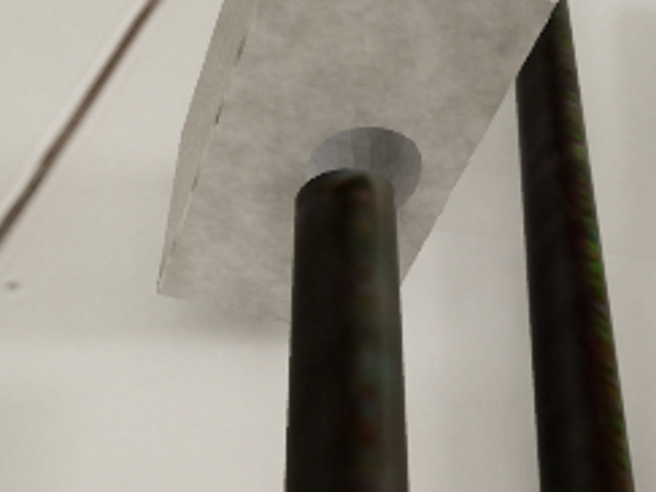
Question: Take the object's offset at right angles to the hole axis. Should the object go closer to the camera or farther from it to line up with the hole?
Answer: Farther
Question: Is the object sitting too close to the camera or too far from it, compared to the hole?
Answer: Too close
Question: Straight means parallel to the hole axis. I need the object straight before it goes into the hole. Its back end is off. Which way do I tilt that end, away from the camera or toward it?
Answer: Toward the camera.
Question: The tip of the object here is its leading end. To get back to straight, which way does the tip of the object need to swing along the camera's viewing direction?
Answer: Away from the camera
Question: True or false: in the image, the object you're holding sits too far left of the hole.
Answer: True
